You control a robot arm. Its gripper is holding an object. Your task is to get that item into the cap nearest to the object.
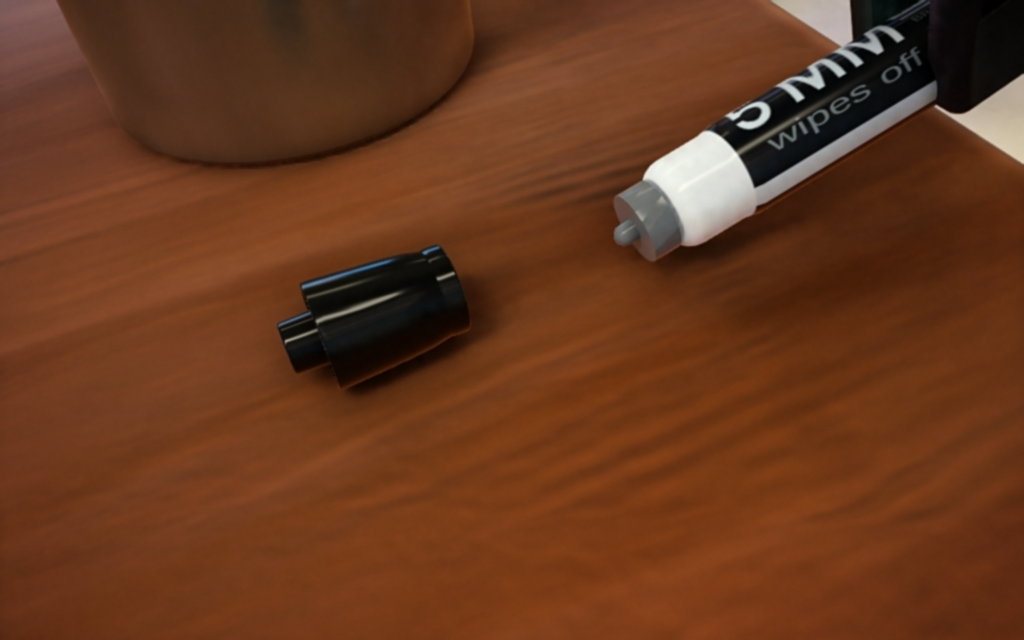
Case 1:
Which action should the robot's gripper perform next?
Swing the object's rear end 10° toward the bottom of the picture and 9° further from the camera, pivoting on its leading end. Shift the object 2.3 mm toward the top of the picture and 2.3 mm further from the camera. Then slide it straight in.
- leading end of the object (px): (615, 240)
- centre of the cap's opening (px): (452, 287)
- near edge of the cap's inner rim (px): (460, 283)
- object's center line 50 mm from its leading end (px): (853, 97)
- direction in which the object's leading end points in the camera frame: [-0.85, 0.51, -0.08]
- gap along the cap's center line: 29.1 mm
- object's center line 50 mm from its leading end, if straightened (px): (848, 152)
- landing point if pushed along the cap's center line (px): (460, 299)
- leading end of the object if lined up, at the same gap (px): (605, 229)
